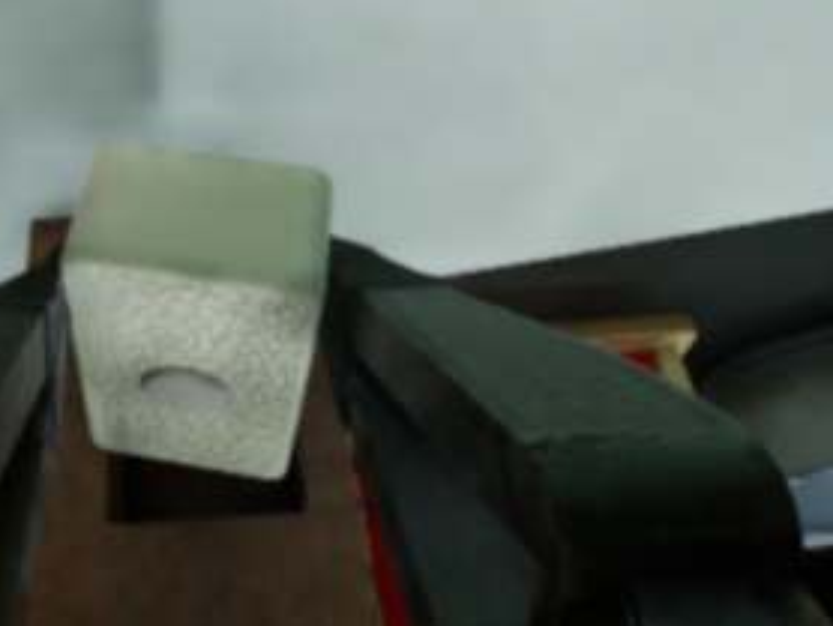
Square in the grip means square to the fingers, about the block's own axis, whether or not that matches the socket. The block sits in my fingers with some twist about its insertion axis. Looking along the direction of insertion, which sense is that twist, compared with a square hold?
Clockwise

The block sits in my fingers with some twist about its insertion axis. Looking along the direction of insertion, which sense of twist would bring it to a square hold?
Counterclockwise

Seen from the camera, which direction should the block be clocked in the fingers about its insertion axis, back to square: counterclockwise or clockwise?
counterclockwise

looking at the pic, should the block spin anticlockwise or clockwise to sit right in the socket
anticlockwise

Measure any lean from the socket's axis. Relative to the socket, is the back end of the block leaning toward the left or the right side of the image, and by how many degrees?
Toward the right side, 4 degrees

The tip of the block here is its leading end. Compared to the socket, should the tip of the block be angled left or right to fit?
Right.

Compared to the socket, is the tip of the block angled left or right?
Left.

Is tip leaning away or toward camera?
toward

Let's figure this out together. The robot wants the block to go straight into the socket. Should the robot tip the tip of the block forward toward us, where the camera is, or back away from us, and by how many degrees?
Back away from us, 2 degrees.
